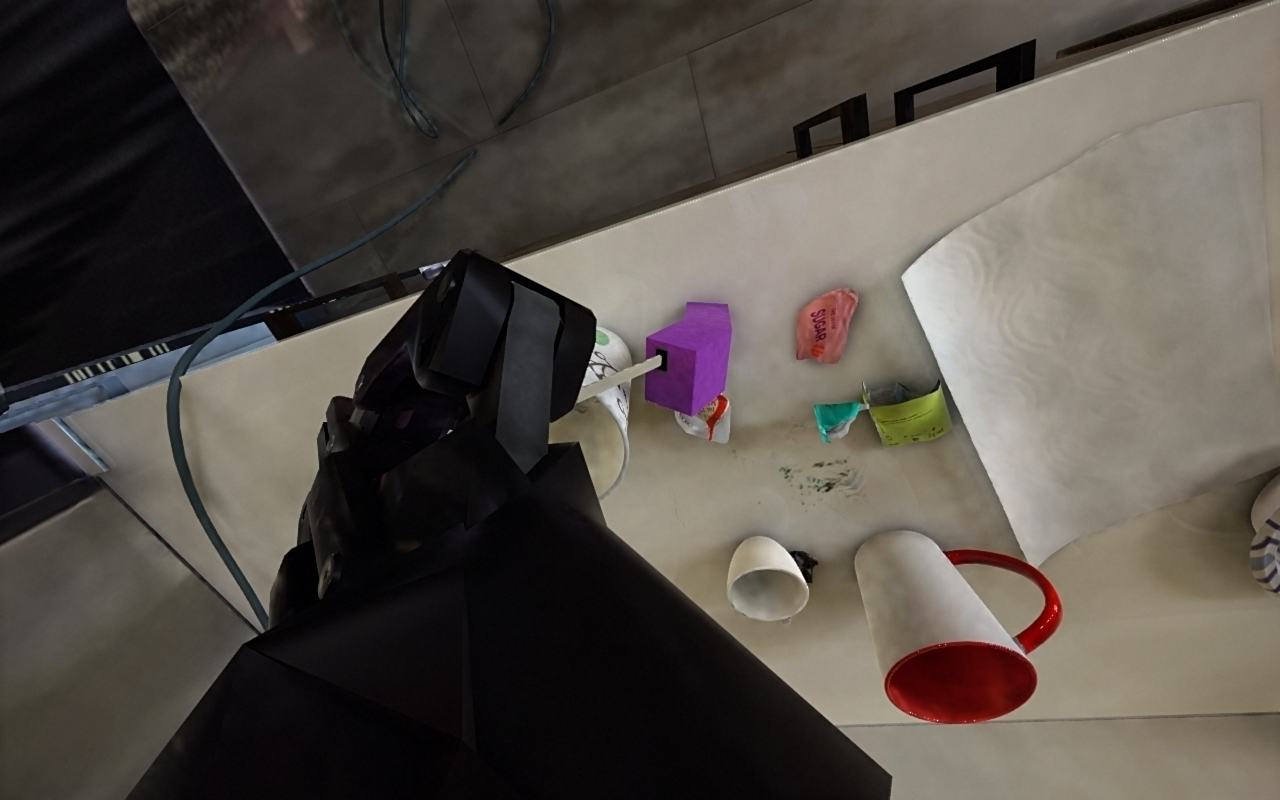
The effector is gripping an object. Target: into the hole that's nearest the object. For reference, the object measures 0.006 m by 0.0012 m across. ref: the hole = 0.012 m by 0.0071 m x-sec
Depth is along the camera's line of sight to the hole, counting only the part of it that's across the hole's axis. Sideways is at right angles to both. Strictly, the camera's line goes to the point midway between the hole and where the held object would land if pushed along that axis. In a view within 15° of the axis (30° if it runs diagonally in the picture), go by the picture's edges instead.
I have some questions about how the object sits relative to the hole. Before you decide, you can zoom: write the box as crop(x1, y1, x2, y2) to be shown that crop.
crop(600, 300, 700, 400)
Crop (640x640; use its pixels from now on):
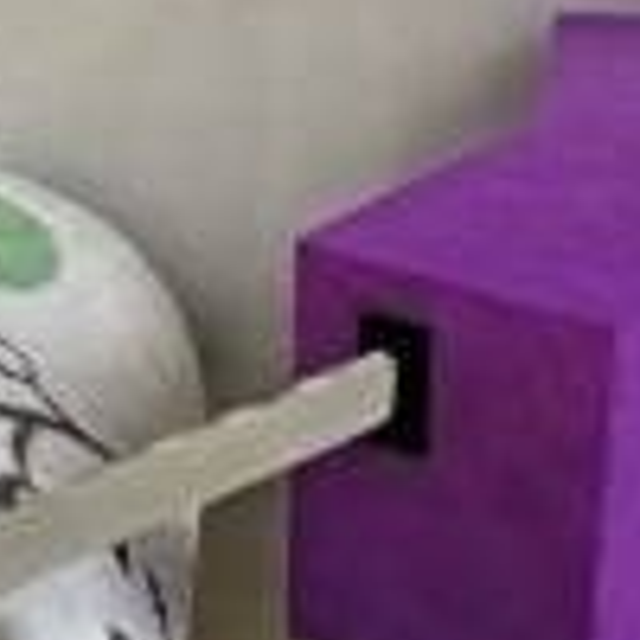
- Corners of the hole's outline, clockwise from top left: (360, 309), (431, 329), (425, 459), (356, 437)
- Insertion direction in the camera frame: [0.59, -0.38, 0.71]
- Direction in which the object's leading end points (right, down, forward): [0.60, -0.31, 0.73]

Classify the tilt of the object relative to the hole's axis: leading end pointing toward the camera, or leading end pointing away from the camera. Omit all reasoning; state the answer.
Away
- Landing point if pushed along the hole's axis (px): (427, 361)

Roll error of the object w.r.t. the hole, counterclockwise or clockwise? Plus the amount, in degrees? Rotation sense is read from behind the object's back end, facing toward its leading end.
Hard to tell from this view: probably between 21° clockwise and 7° counterclockwise. I'd look again from closer, or from another side.
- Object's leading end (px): (388, 384)

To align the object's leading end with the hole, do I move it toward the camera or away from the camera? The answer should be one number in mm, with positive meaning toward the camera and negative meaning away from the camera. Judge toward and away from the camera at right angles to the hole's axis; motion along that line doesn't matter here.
-4.5

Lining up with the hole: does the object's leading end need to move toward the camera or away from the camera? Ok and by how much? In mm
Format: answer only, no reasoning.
Away, 4.5 mm

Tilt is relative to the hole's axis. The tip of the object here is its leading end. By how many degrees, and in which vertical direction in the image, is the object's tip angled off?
4° down
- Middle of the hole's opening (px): (393, 384)
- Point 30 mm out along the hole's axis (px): (177, 508)
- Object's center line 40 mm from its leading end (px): (73, 520)
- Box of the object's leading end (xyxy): [380, 349, 396, 418]
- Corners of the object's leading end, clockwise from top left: (384, 349), (396, 352), (392, 418), (380, 415)
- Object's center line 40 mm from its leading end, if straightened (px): (79, 560)
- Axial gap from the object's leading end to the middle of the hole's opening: 5.9 mm
